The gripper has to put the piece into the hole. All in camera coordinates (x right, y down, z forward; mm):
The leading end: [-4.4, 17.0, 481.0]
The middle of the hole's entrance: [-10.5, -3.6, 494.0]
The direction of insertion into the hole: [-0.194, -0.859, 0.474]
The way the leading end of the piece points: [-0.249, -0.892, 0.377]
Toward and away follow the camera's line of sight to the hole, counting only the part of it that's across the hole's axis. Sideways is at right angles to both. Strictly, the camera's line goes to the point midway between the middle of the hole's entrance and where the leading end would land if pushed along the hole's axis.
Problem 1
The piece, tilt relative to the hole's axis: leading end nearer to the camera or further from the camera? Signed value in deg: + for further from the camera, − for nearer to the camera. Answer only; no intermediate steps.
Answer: -6
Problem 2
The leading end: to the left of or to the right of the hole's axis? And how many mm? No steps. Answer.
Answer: 1.4 mm right
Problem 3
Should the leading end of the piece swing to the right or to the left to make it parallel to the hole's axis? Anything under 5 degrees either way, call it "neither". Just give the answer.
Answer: neither
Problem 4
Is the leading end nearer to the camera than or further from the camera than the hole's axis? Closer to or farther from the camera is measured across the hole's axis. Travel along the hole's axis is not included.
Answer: Nearer
